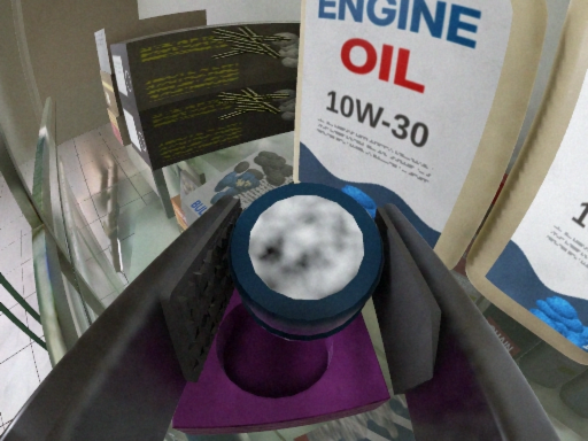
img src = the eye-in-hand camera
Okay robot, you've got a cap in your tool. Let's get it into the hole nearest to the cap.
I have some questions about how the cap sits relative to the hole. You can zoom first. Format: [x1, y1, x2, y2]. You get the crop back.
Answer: [150, 141, 450, 441]
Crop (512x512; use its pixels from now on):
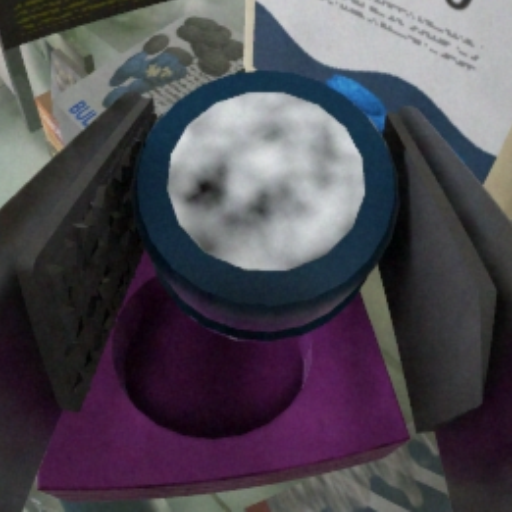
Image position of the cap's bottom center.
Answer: [262, 231]
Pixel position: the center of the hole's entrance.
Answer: [211, 342]
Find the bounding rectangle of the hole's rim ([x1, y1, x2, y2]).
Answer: [111, 259, 312, 439]
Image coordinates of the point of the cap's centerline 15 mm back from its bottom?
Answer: [264, 201]
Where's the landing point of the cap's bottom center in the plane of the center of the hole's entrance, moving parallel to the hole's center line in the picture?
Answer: [256, 300]
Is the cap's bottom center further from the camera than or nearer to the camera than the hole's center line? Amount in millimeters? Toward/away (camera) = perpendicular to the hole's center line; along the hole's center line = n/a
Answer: 11 mm further
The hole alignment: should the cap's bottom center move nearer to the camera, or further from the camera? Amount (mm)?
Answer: 11 mm nearer
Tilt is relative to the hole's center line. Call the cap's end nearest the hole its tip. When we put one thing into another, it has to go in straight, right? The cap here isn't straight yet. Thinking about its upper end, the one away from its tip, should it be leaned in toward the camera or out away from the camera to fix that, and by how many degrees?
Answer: Out away from the camera, 18 degrees.
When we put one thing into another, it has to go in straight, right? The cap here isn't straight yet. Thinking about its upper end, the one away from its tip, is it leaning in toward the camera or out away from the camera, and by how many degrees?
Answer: In toward the camera, 18 degrees.
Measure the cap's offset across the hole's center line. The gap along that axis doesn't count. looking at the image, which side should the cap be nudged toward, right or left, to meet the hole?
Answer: left
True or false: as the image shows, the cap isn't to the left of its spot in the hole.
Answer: True
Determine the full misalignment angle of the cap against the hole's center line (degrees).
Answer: 18
